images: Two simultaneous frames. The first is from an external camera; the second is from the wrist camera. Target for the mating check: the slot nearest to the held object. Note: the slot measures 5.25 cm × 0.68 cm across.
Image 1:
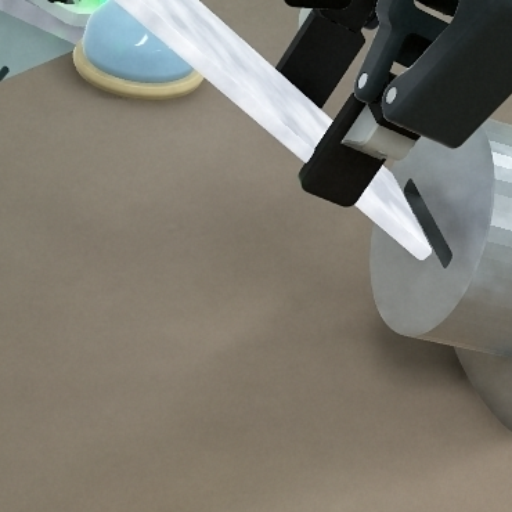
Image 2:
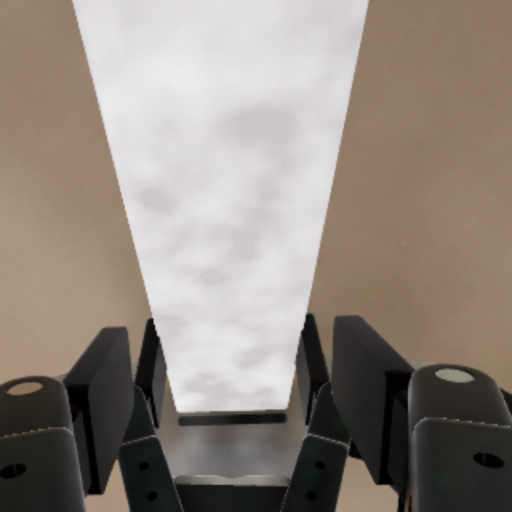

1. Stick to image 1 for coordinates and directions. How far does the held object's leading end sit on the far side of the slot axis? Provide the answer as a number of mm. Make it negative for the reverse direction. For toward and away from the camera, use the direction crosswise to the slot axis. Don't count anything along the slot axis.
0
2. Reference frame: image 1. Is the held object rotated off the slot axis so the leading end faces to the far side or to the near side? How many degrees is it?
far side, 12 deg
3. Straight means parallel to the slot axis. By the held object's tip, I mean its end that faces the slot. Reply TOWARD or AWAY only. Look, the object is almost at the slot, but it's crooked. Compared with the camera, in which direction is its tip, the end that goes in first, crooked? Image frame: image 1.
AWAY
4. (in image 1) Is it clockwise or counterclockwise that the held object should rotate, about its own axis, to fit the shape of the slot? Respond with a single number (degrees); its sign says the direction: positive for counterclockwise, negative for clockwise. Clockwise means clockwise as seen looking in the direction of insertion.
0
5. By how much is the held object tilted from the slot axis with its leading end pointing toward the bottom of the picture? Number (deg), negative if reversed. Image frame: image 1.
21
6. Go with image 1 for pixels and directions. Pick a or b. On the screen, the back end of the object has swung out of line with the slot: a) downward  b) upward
b
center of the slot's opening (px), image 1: (427, 222)
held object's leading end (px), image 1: (407, 217)
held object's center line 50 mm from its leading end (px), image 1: (321, 141)
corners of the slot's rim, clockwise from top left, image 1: (410, 176), (453, 255), (445, 270), (402, 190)
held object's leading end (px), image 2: (231, 406)
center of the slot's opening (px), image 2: (232, 419)
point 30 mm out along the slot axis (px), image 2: (230, 369)
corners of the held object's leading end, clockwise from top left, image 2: (177, 401), (286, 398), (287, 410), (176, 413)
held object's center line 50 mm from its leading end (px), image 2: (230, 351)
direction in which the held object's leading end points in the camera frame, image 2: [0.05, 0.55, 0.83]
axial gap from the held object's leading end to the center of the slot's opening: 8 mm
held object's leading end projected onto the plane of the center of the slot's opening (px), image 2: (232, 419)
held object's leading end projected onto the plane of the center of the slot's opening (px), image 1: (427, 222)
